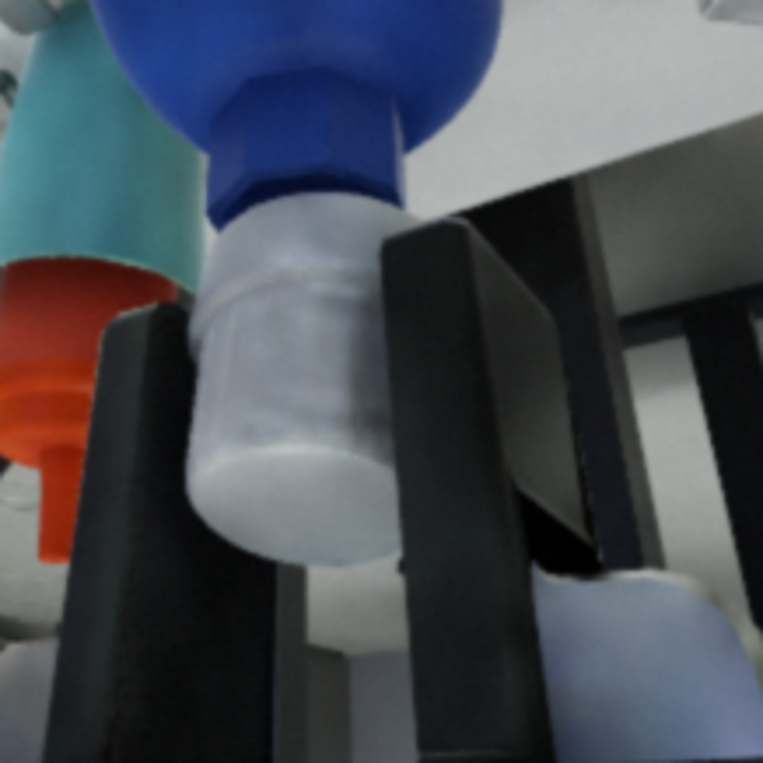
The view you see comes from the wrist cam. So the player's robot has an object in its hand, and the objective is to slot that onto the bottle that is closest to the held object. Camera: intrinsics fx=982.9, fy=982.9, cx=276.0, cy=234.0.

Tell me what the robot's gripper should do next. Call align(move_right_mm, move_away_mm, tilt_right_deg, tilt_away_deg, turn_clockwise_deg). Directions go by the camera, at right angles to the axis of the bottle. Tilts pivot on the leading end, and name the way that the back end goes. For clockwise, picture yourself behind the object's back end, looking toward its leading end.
align(-2.3, -1.7, 7, 16, 0)

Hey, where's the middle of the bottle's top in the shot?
(309, 222)

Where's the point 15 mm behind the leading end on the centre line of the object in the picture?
(316, 418)

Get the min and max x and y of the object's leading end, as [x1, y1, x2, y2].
[204, 188, 468, 371]

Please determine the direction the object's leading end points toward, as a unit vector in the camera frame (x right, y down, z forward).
[0.14, -0.68, 0.72]

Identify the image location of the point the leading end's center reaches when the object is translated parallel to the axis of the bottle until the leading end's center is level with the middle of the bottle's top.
(332, 231)
